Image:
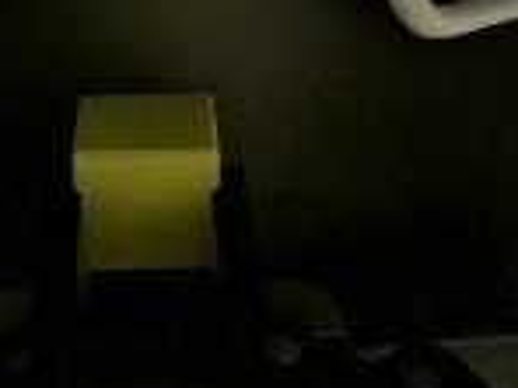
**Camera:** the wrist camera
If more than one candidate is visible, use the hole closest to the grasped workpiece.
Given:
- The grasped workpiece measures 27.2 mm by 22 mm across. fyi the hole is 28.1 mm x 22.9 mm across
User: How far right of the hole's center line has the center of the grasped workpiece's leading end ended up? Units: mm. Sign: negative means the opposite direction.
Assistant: +2.6

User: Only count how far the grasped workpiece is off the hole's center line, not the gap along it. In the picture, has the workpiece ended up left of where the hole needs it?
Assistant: No

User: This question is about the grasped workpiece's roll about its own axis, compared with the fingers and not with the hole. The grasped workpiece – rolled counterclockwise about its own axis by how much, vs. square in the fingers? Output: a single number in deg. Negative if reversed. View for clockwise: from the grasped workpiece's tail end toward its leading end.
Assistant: -1

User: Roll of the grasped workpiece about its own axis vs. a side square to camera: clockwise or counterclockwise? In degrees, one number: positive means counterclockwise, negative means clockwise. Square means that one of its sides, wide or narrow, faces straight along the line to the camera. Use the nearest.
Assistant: -2

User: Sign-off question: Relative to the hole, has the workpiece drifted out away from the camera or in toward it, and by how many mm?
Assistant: Out away from the camera, 8.0 mm

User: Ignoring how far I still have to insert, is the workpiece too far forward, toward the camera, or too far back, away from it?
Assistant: It's too far back.

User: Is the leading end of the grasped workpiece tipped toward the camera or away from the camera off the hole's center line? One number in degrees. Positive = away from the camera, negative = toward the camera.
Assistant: -6

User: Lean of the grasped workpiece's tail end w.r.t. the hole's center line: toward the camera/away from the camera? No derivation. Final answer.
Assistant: away
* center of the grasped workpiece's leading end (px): (149, 235)
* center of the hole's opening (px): (140, 288)
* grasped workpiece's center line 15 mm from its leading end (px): (147, 175)
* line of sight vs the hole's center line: 42 degrees
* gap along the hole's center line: 6.7 mm
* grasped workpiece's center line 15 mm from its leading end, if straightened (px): (147, 180)
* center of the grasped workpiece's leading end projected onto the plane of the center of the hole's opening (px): (151, 258)
